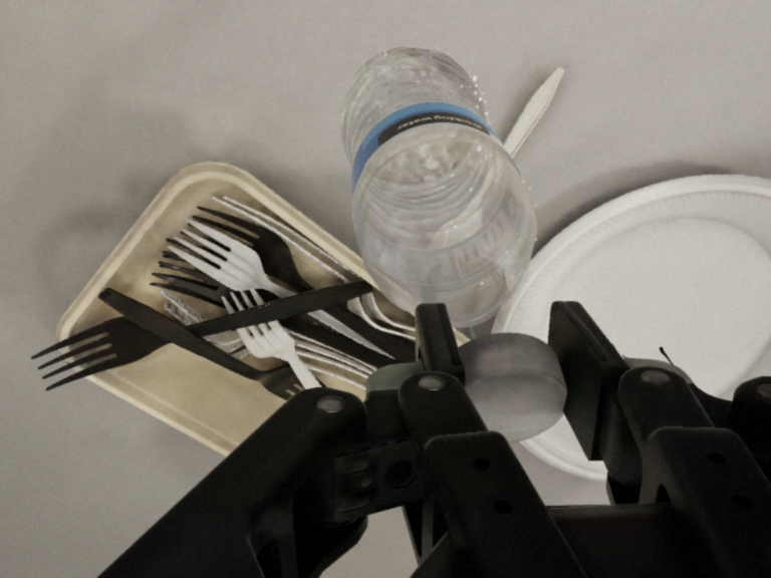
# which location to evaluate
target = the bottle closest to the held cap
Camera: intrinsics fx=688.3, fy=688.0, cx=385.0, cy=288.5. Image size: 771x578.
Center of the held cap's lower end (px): [497, 371]
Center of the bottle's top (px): [468, 307]
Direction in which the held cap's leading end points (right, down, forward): [-0.06, -0.70, 0.71]
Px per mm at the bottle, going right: 3.6
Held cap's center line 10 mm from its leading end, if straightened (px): [505, 397]

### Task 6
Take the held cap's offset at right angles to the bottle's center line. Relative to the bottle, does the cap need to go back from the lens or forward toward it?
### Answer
Forward toward the lens, 1.6 mm.

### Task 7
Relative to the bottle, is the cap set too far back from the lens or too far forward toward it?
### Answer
Too far back from the lens, 1.6 mm.

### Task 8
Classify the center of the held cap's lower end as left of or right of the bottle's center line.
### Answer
Right

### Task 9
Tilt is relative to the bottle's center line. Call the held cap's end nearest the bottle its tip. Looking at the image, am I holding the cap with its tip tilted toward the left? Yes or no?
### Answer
No

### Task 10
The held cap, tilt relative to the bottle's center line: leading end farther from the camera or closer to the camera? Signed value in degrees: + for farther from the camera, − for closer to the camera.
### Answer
-13.3

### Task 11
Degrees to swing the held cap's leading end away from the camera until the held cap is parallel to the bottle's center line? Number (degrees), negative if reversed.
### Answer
+13.3
